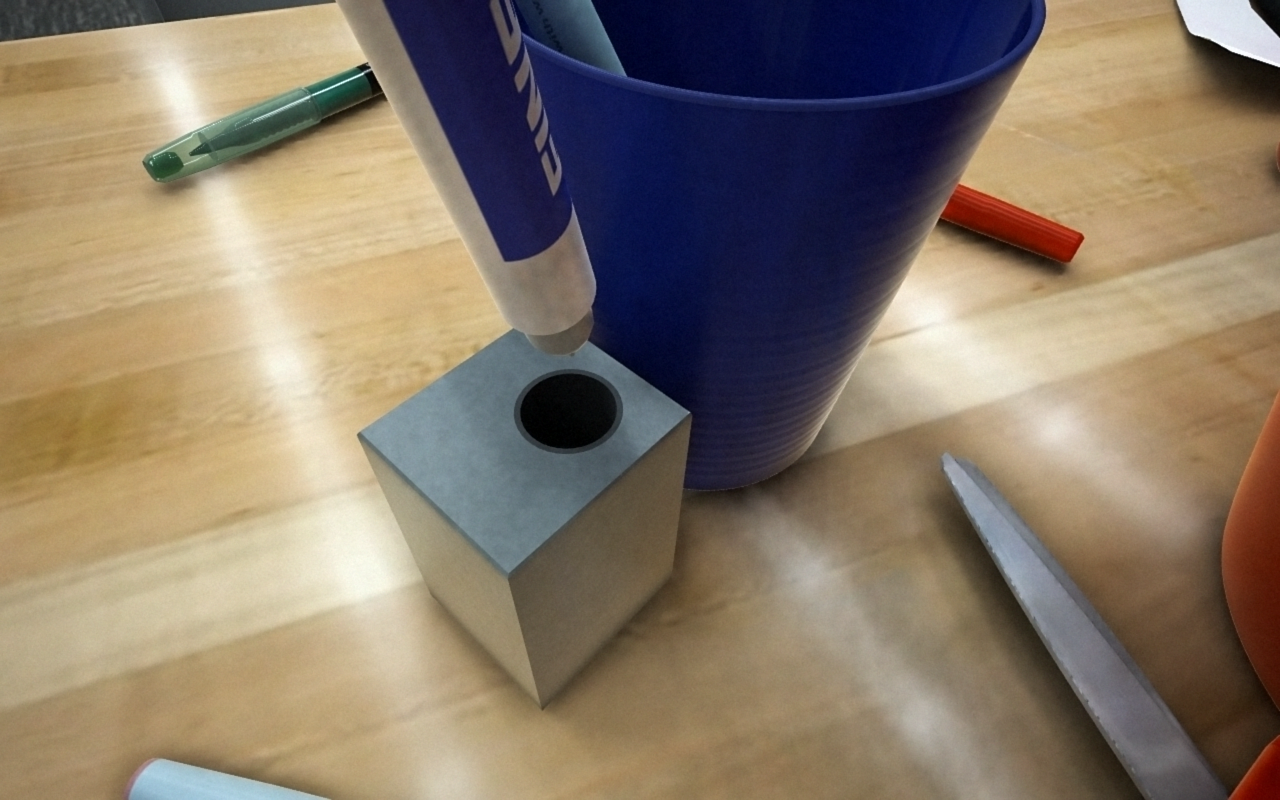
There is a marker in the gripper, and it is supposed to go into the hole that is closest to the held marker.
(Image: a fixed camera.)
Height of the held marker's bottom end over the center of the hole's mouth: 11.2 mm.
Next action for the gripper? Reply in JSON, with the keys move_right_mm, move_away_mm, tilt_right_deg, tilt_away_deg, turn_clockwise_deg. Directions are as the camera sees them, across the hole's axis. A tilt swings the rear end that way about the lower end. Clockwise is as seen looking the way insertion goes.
{"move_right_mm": -1.0, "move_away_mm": -0.4, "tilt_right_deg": 9, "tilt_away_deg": 13, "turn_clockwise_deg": 0}
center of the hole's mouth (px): (568,409)
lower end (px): (571,354)
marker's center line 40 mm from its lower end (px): (479,124)
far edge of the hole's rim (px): (566,373)
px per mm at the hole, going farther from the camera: 5.4
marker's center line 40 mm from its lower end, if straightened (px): (550,53)
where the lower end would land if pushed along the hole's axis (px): (575,406)
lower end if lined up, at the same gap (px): (564,356)
